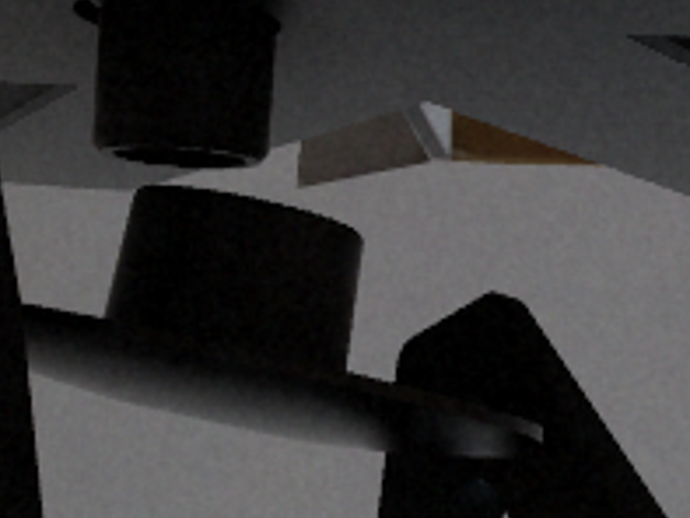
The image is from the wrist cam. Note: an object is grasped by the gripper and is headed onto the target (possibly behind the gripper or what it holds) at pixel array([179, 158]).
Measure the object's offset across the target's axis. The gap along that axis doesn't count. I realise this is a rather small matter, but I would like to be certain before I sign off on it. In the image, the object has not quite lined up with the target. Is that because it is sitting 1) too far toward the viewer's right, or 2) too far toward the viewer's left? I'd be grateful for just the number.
1

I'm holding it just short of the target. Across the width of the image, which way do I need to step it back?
To the left.

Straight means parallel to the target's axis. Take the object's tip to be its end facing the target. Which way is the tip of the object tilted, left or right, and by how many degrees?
Right, 8 degrees

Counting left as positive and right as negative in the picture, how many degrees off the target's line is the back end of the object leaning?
8°

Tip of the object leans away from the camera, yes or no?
Yes
